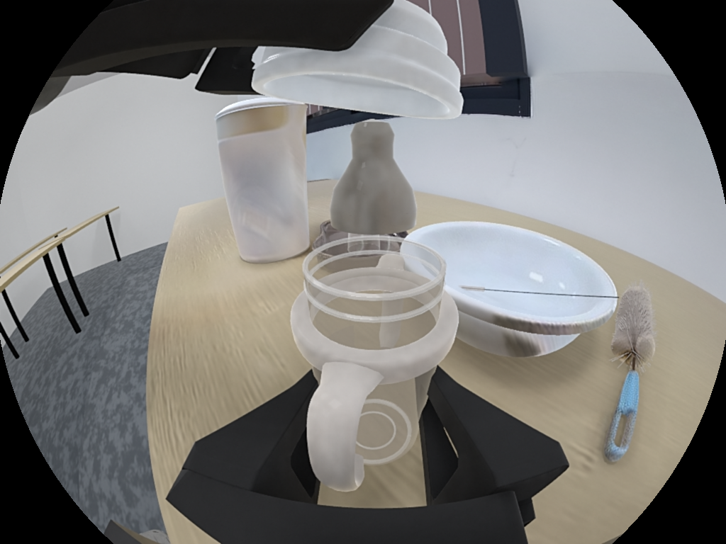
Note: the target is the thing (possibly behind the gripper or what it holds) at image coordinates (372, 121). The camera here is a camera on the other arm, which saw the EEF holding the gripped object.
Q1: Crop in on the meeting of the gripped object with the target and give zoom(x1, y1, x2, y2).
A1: zoom(240, 0, 530, 290)
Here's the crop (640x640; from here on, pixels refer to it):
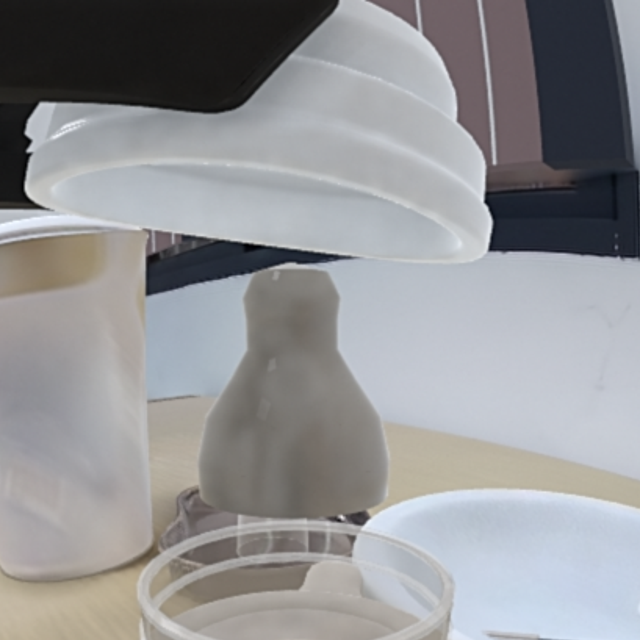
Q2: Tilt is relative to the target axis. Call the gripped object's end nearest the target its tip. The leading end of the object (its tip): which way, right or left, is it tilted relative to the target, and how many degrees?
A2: Left, 10°
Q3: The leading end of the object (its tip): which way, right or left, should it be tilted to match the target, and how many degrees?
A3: Right, 10°
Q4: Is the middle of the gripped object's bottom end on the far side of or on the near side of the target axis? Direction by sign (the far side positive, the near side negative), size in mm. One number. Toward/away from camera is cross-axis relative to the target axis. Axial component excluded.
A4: -5.7
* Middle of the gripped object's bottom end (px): (256, 218)
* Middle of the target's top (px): (291, 268)
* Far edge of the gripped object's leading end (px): (262, 245)
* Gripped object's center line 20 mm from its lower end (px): (282, 69)
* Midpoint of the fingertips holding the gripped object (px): (297, 157)
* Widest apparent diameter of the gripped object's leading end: 467 px
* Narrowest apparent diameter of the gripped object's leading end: 80 px
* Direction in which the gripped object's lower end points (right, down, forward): [-0.15, 0.86, 0.48]
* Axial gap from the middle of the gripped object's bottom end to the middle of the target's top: 5.4 mm
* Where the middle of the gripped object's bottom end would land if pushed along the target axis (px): (257, 262)
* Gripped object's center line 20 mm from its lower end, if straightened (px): (252, 71)
